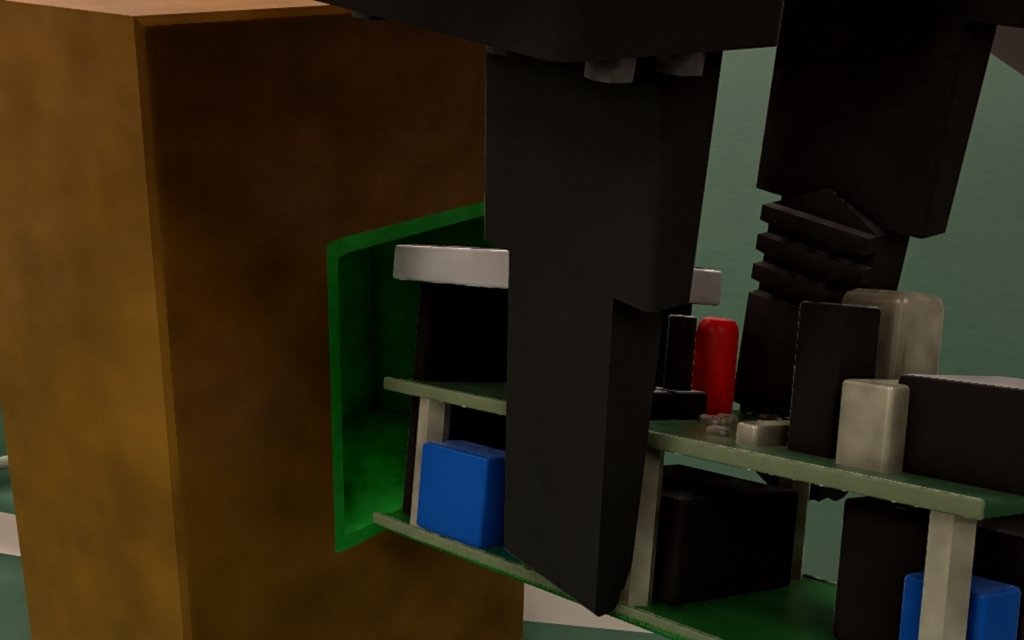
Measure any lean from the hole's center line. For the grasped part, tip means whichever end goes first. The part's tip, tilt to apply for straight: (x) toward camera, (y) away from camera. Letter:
x

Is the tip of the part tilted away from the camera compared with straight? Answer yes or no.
yes

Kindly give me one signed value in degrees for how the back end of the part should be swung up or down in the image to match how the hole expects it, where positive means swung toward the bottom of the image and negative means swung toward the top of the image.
+4.9°

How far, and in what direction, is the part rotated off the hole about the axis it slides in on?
14.9 degrees clockwise

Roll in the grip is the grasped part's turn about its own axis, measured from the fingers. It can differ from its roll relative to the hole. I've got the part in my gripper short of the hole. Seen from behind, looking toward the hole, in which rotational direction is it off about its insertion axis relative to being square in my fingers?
Clockwise

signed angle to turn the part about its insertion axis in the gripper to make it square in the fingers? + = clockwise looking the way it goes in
-13.7°

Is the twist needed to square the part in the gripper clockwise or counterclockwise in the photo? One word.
counterclockwise
